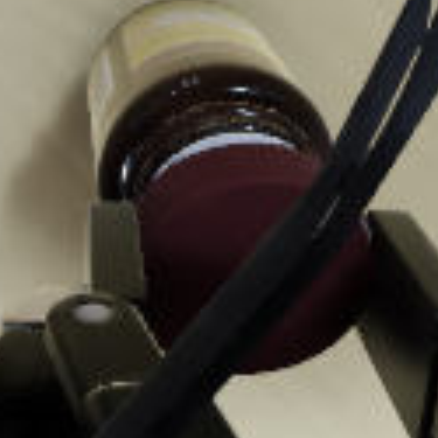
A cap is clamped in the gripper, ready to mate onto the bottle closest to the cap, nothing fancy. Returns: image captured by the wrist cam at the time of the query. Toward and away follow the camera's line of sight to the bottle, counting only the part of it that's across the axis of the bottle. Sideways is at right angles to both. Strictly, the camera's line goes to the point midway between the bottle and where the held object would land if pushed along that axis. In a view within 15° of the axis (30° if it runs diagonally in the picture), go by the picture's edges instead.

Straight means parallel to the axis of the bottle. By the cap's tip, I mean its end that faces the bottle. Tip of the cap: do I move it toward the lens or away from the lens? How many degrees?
Away from the lens, 10°

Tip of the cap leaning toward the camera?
Yes

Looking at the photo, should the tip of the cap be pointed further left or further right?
It should be pointed further left.

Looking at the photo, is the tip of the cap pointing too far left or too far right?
It's pointing too far right.
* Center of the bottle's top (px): [236, 229]
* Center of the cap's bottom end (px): [241, 244]
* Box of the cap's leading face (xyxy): [120, 141, 365, 335]
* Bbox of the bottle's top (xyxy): [135, 134, 337, 317]
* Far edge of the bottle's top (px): [269, 312]
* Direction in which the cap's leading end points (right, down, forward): [0.00, -0.53, 0.85]
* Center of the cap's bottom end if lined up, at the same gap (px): [242, 243]
